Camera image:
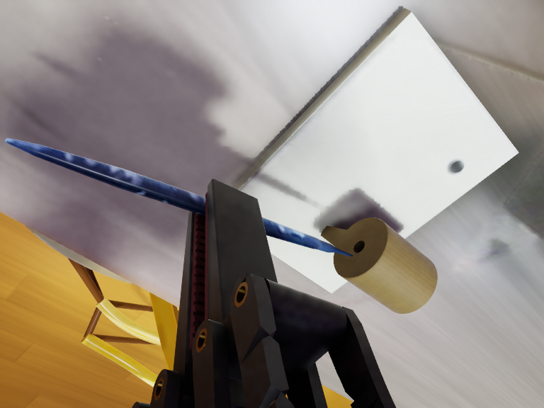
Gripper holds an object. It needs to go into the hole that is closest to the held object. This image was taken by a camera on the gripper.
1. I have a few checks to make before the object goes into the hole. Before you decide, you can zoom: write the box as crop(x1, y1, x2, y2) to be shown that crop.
crop(310, 190, 410, 290)
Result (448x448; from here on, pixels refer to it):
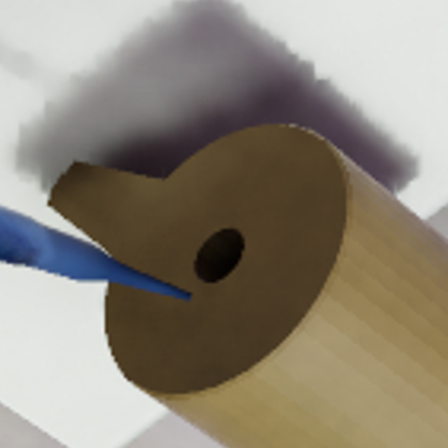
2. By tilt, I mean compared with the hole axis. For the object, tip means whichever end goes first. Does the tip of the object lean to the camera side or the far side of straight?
It leans to the far side, by 7°.
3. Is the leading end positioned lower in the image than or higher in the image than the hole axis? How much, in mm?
lower, 6 mm
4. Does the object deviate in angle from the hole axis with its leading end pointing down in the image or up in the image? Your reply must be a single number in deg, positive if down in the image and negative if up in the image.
-13
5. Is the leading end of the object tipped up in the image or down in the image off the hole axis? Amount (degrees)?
up, 13 degrees
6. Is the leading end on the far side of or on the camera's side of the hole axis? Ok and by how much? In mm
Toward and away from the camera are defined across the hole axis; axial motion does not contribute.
camera's side, 3 mm
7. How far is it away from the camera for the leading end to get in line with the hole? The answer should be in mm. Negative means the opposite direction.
+3
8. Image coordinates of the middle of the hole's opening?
[219, 255]
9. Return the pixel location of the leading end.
[189, 296]
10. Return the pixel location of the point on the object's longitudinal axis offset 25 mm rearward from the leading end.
[32, 244]
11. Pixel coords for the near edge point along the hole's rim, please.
[235, 267]
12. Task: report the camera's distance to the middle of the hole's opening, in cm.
22.7 cm
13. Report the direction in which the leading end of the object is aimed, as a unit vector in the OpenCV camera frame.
[0.80, 0.30, 0.52]
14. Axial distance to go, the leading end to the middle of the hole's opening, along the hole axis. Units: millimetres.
2 mm
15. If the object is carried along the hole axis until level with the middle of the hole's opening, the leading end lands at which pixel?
[201, 305]
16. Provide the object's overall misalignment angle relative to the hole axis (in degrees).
15 degrees
